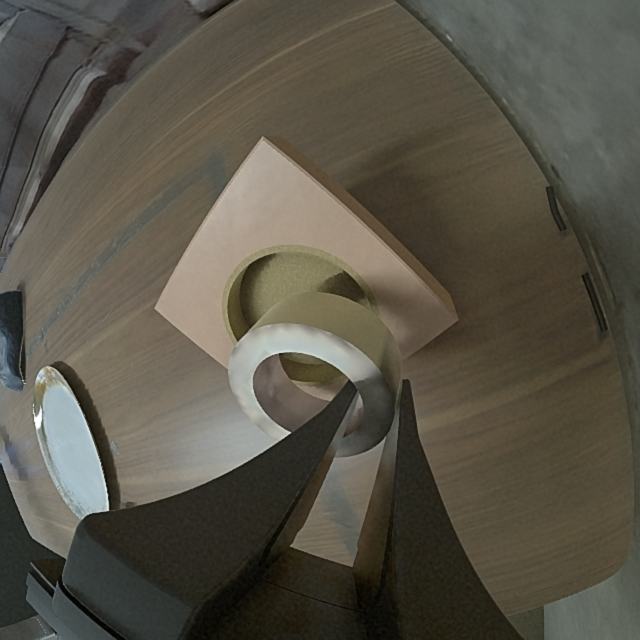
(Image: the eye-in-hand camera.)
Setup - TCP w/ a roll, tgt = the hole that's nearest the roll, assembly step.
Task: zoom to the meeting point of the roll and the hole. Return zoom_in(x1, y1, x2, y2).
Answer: zoom_in(160, 130, 490, 460)
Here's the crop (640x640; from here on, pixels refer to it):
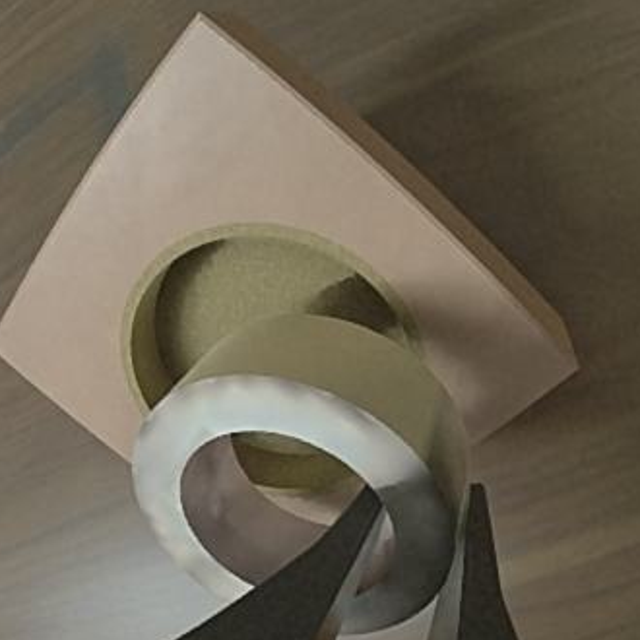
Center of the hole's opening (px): (266, 377)
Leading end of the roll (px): (320, 451)
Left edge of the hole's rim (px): (131, 327)
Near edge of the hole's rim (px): (308, 245)
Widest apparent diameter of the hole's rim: 293 px
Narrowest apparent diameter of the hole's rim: 242 px
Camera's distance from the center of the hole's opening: 15.5 cm
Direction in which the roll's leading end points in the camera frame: [0.31, -0.47, 0.83]
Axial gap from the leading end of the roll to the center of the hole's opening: 14.6 mm
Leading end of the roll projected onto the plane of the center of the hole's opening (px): (330, 416)
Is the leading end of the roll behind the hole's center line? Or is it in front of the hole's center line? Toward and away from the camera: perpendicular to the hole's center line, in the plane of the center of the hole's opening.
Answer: Behind
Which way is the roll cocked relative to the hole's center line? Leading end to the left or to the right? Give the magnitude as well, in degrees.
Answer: Right, 8 degrees
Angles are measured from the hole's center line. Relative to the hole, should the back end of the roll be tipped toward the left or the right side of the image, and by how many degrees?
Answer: Toward the right side, 8 degrees
